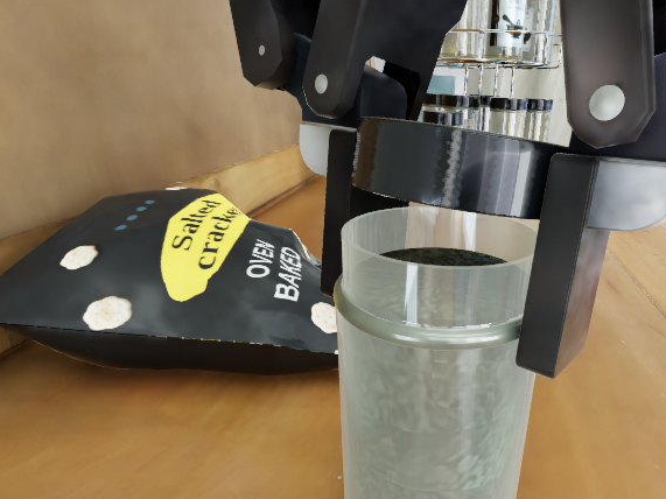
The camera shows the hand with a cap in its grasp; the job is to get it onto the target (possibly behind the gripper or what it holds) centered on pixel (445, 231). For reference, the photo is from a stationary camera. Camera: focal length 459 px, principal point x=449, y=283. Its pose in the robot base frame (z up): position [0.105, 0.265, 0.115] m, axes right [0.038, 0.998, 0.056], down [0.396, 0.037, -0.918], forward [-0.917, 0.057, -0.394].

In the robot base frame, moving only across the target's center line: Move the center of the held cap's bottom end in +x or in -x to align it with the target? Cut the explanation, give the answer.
+x
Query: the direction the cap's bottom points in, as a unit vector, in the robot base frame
[0.13, -0.10, -0.99]
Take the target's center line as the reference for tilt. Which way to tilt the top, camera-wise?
Toward the camera.
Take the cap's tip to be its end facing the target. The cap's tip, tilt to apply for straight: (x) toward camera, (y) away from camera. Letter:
y
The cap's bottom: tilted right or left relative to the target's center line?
Left
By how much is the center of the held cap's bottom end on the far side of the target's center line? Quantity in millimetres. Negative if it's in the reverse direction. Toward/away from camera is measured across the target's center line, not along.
+5.5
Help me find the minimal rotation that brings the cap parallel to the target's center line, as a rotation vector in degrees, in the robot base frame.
[6, 7, 0]
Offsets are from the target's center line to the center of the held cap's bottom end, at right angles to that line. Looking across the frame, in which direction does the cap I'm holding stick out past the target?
To the right.
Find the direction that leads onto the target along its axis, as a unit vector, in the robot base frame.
[0.00, 0.00, -1.00]
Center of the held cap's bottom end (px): x=462, y=198
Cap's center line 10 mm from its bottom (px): x=470, y=148
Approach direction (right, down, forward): [-0.06, 0.92, 0.39]
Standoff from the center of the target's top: 5.4 mm
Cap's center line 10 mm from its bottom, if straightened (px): x=466, y=148
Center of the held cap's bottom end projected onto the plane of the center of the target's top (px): x=461, y=224
